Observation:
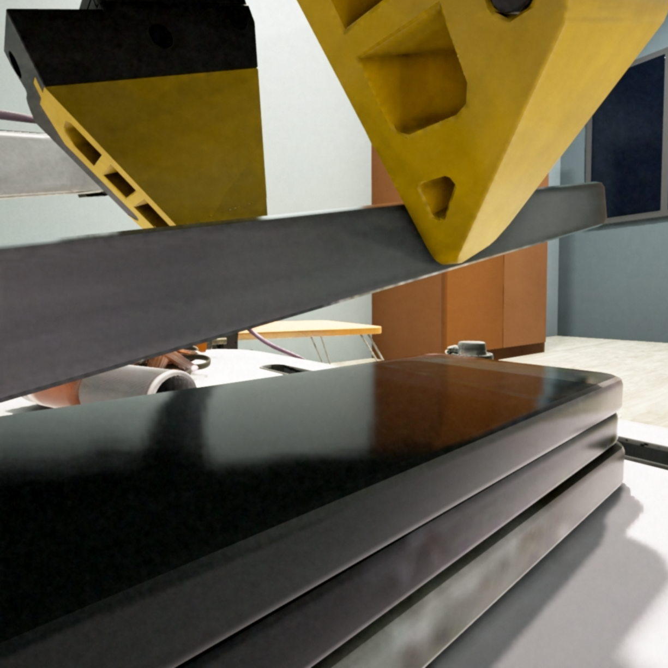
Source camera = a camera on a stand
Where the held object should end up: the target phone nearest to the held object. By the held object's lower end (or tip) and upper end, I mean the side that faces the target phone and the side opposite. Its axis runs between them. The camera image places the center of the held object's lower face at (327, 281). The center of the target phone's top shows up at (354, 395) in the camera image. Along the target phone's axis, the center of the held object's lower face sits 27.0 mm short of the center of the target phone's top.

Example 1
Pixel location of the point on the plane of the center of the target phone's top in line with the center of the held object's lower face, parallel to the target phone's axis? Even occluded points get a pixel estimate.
(328, 395)
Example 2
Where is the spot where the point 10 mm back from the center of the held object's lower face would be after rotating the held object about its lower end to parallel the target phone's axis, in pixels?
(327, 238)
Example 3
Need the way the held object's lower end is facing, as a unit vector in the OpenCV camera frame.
[0.18, 0.97, 0.17]
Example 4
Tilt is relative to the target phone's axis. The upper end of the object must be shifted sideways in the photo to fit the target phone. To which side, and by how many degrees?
Right, 10°
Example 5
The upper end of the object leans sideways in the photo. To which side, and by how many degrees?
Left, 10°
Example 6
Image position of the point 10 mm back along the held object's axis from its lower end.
(319, 238)
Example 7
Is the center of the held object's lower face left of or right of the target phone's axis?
Left
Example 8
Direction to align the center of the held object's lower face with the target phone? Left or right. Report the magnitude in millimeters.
Right, 6.2 mm
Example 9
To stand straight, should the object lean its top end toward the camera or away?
away
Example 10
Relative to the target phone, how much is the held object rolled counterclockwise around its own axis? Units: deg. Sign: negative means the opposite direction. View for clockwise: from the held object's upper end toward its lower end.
-1
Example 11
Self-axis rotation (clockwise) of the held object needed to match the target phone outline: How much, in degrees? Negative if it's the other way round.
-1
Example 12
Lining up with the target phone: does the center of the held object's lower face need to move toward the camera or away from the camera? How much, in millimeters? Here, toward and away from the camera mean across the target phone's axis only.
Away, 0.2 mm
